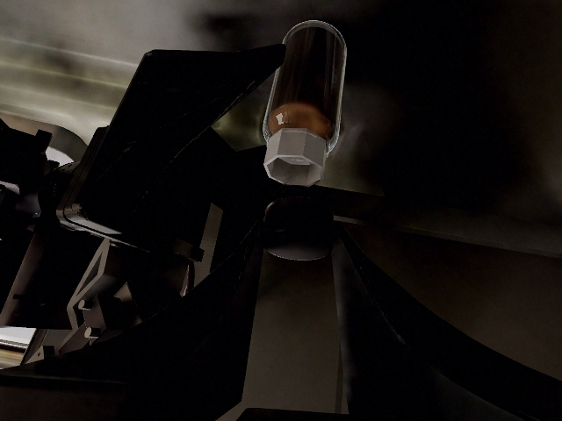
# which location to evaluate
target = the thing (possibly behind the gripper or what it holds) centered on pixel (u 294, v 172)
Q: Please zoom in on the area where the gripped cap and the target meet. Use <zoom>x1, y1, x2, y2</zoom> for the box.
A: <zoom>210, 130, 360, 280</zoom>
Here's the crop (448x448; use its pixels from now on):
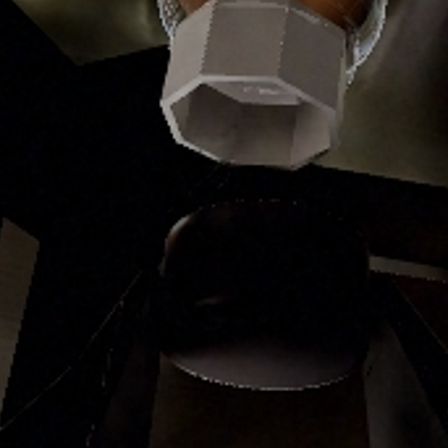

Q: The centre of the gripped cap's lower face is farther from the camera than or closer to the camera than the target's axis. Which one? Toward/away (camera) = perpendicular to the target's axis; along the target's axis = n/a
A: farther

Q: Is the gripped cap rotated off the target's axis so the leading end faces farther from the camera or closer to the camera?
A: farther

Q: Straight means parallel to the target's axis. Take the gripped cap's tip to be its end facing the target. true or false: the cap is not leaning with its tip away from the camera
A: false

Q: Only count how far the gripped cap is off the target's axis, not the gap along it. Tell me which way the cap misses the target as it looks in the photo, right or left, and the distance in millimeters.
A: Right, 6.1 millimeters

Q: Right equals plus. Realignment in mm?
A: -6.1 mm

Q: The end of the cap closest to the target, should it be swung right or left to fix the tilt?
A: It should be swung right.

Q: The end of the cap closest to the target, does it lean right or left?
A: It leans left.

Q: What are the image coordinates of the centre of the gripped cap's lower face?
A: [266, 254]

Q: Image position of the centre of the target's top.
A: [251, 127]

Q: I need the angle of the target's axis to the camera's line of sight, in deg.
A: 60

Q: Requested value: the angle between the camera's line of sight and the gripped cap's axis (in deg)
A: 60

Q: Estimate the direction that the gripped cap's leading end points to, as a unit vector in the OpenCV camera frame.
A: [0.10, -0.86, 0.51]

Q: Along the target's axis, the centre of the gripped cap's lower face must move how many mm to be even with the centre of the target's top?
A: 15.7 mm

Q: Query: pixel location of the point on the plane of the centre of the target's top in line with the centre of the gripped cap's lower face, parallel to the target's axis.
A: [278, 178]
